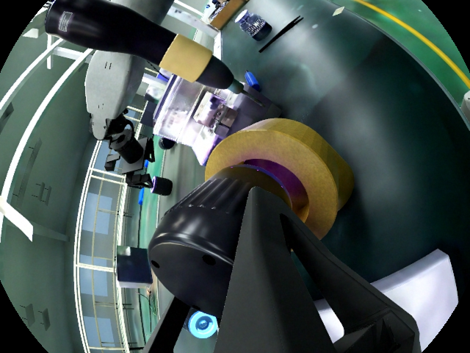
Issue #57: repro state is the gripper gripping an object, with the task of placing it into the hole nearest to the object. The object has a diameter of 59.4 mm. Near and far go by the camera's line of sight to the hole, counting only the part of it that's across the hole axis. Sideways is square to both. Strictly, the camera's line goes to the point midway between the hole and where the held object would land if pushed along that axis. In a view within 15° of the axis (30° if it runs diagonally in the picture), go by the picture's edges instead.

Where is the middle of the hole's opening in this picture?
(263, 202)

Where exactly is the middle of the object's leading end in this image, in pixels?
(246, 206)

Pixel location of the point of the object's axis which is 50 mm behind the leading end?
(215, 264)

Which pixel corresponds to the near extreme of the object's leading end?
(269, 170)

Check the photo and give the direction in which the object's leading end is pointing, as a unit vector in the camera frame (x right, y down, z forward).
[0.31, -0.35, 0.89]

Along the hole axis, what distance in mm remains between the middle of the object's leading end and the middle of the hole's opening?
8 mm

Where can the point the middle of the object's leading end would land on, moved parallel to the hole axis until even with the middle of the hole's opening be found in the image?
(251, 200)

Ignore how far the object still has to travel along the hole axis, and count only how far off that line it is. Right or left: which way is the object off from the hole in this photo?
It's off to the left.

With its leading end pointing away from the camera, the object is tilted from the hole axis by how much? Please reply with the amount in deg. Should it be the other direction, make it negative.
12

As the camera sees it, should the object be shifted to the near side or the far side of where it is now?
the near side

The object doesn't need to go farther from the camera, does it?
No, it doesn't.

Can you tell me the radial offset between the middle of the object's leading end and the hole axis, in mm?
8 mm
